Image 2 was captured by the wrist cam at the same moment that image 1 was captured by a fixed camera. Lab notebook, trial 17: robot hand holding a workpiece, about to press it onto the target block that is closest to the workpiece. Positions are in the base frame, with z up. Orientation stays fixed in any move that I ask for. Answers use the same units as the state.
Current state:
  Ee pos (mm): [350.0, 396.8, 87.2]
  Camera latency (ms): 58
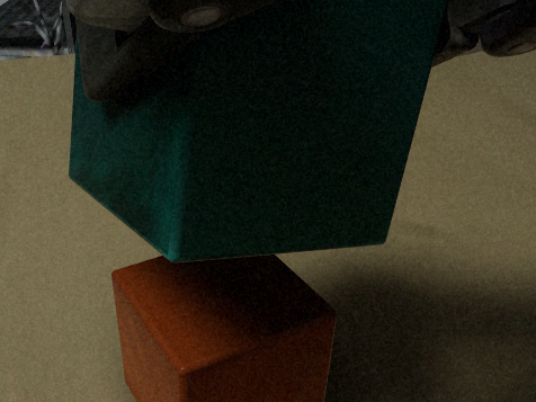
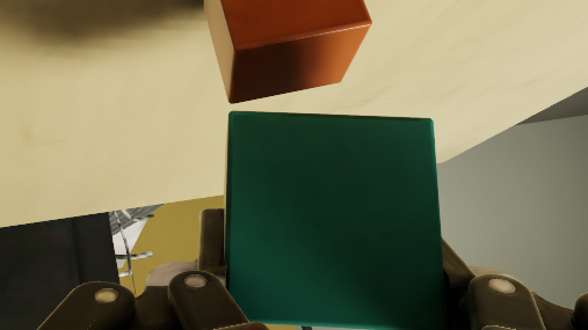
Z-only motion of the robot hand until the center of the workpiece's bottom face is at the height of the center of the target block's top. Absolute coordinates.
[350.0, 396.8, 66.1]
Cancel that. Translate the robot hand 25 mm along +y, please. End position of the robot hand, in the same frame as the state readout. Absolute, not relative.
[350.0, 421.8, 87.2]
